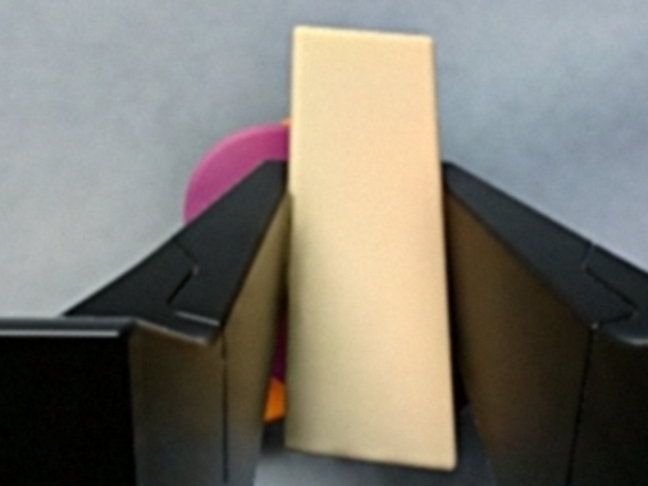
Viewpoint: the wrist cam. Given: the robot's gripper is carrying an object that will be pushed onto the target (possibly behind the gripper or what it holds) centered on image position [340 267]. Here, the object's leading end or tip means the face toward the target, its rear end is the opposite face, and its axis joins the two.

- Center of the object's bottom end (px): (353, 226)
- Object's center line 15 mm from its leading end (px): (363, 228)
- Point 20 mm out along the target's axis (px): (353, 280)
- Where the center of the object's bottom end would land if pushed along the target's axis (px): (352, 226)

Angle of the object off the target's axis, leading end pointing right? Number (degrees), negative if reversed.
1.0

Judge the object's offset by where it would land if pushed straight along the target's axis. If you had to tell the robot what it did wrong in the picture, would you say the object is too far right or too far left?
I'd say it's too far right.

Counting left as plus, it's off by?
-2.3 mm

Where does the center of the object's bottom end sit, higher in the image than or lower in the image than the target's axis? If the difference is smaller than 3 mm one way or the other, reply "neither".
Higher
